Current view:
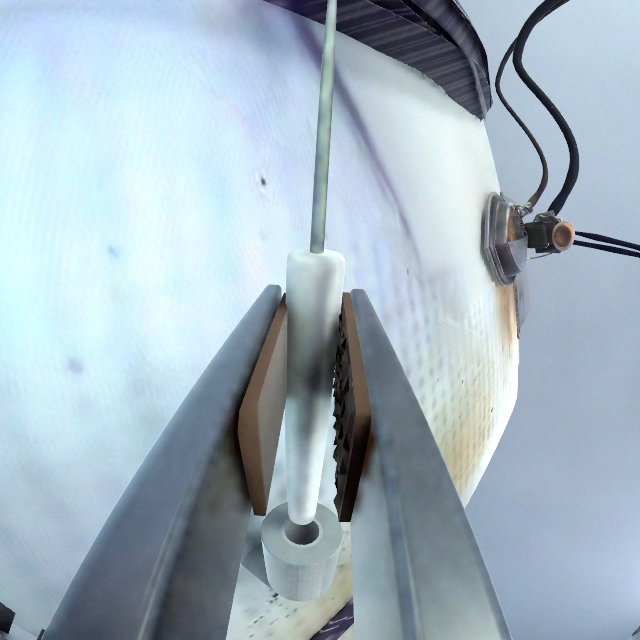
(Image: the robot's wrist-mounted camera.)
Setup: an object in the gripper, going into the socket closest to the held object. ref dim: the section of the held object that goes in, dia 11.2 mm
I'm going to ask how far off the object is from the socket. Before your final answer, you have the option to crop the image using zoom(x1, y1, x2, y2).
zoom(240, 450, 350, 560)
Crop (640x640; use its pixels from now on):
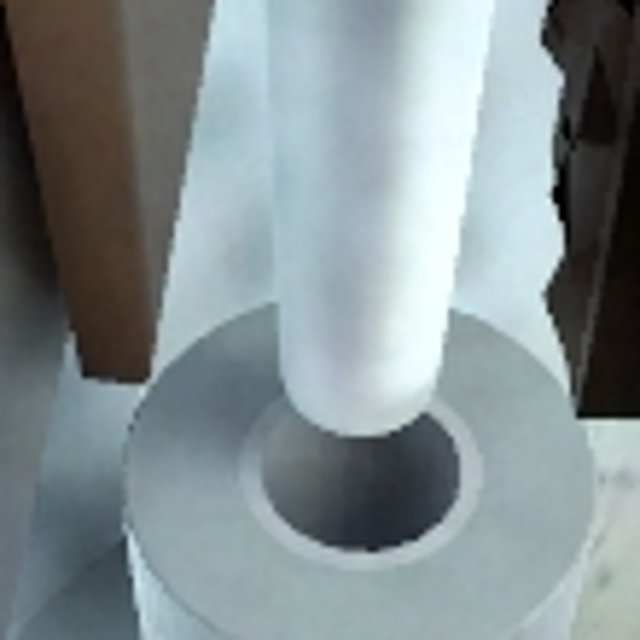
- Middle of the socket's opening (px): (360, 468)
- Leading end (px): (358, 382)
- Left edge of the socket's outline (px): (258, 462)
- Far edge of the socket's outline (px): (364, 388)
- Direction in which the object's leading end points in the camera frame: [-0.06, 0.91, 0.40]
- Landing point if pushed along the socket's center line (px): (356, 440)
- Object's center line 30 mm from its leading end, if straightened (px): (370, 84)
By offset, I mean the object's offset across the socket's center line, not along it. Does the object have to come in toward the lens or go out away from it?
in
